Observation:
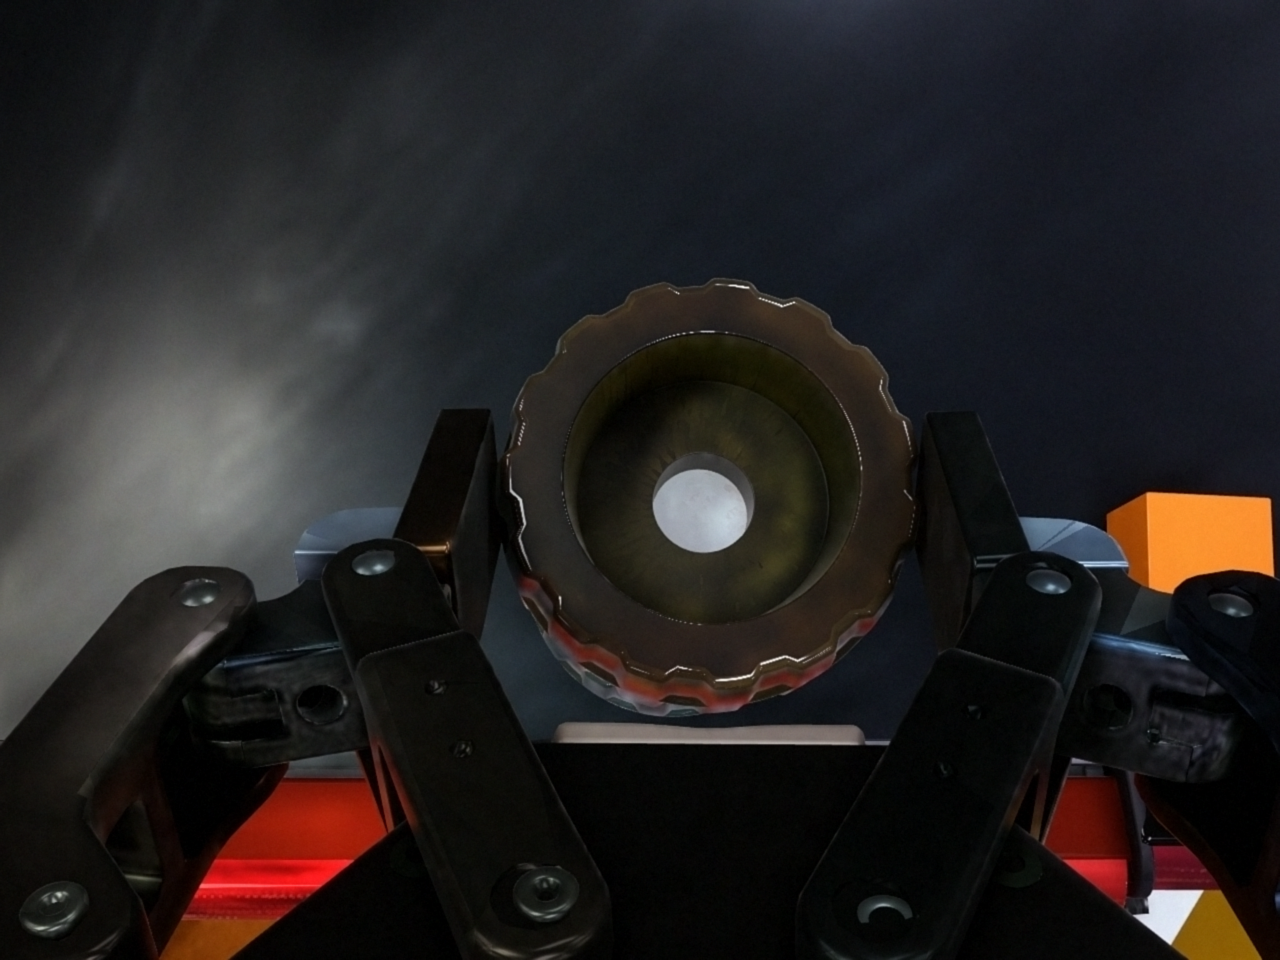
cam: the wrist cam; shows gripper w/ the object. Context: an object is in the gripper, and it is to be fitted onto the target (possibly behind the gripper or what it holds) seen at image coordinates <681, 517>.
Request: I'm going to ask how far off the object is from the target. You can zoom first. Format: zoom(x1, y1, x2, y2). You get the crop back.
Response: zoom(390, 290, 960, 860)
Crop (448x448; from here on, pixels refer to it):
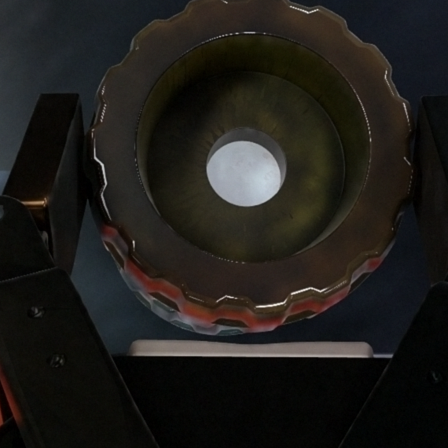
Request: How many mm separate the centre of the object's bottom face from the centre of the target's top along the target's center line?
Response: Can't tell exactly from nearly end-on: about 0 to 22 mm. A look from the side would settle it.
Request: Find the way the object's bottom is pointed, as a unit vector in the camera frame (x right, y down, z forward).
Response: [-0.01, 0.21, 0.98]
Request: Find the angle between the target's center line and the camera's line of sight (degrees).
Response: 9
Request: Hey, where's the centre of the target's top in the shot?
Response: [228, 178]
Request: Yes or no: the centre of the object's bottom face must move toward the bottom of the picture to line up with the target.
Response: no
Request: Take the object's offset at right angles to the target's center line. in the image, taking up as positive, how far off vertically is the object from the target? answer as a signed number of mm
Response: -0.9 mm
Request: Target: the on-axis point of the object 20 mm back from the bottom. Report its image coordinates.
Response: [248, 158]
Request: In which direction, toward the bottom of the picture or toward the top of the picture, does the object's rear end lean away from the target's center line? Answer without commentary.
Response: up
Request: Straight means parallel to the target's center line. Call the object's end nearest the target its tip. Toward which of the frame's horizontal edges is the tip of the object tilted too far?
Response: Toward the bottom edge
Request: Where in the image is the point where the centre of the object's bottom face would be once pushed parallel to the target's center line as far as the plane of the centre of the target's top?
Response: [240, 183]
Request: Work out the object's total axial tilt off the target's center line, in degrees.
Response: 2
